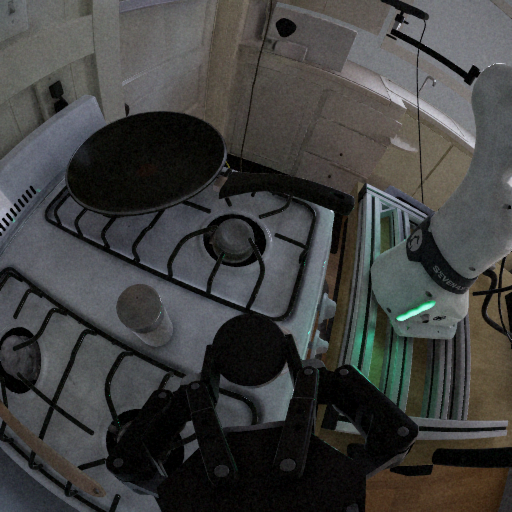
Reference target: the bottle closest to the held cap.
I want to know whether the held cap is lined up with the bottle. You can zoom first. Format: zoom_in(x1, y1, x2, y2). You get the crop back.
zoom_in(190, 280, 400, 490)
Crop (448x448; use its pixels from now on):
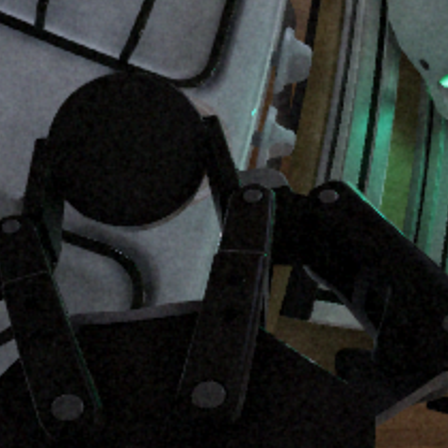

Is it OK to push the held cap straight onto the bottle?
No. Swing the held cap's tail end 13° to the right and 3° toward the bottom of the picture, pivoting on its leading end. Move the held cap 2.44 cm to the right and 0.96 cm toward the top of the picture. Then slide it straight on.

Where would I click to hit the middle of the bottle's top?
(187, 142)

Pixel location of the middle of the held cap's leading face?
(130, 158)

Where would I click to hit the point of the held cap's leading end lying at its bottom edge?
(129, 232)

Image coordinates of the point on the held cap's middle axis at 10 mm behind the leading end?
(128, 151)

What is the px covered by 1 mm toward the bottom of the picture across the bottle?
2.6

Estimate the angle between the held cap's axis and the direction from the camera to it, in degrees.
13

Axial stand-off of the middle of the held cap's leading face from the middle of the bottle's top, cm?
Hard to tell from this far: probably 1.50 to 3.70 cm. A closer look would settle it.

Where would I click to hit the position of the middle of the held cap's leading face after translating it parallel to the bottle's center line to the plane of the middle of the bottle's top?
(122, 165)
